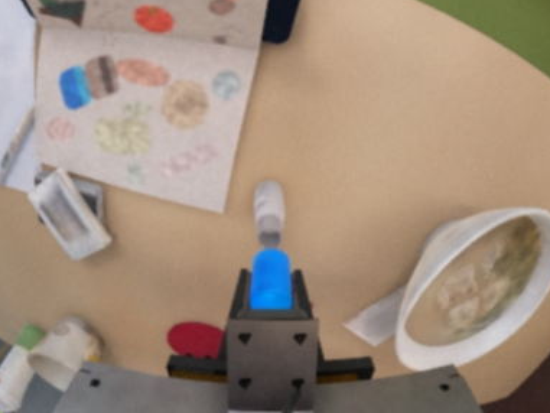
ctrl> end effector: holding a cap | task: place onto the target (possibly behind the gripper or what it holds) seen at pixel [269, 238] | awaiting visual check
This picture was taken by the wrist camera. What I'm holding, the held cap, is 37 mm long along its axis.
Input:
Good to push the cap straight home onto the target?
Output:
No. Tilt the cap's rear end 3 deg toward the viewer, pivoting on its leading end. Shift the cap 3.3 mm toward the viewer. Then slide it straight on.
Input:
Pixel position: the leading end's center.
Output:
[271, 263]
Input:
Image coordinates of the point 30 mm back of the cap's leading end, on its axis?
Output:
[270, 296]
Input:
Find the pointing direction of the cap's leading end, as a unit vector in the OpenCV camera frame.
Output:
[0.02, -0.39, 0.92]
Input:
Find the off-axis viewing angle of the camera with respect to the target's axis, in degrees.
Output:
33 deg
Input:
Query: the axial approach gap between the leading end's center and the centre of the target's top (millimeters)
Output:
24.5 mm
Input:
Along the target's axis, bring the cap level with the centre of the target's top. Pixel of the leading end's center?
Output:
[270, 242]
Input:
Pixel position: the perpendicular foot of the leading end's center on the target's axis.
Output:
[270, 259]
